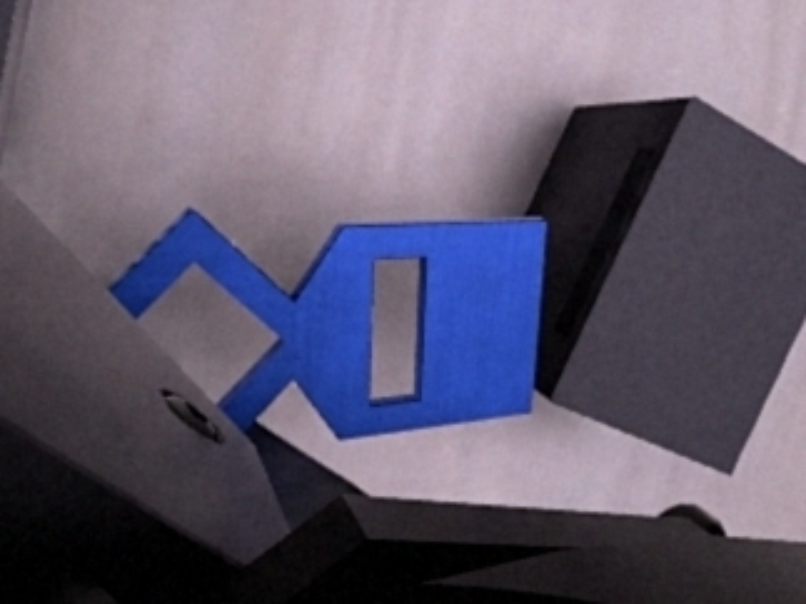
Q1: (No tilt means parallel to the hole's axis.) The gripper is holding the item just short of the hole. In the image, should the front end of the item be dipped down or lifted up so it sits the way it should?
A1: down

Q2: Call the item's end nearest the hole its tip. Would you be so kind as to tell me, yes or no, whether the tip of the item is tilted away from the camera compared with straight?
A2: Yes

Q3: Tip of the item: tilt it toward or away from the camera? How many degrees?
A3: Toward, 9°

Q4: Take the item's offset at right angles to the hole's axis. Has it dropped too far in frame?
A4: Yes

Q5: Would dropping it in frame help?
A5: No

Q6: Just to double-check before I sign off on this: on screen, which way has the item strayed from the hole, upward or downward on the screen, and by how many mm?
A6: Downward, 17.2 mm

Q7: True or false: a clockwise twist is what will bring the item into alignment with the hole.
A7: False

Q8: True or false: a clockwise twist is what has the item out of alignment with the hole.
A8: True

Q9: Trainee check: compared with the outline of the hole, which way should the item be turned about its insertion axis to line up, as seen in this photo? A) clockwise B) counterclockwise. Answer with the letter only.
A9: B

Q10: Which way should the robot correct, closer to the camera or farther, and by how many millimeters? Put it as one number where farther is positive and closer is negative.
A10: +8.1 mm

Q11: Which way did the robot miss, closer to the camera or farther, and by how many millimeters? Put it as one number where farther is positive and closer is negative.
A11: -8.1 mm

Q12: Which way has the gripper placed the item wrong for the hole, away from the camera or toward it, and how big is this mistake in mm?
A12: Toward the camera, 8.1 mm.
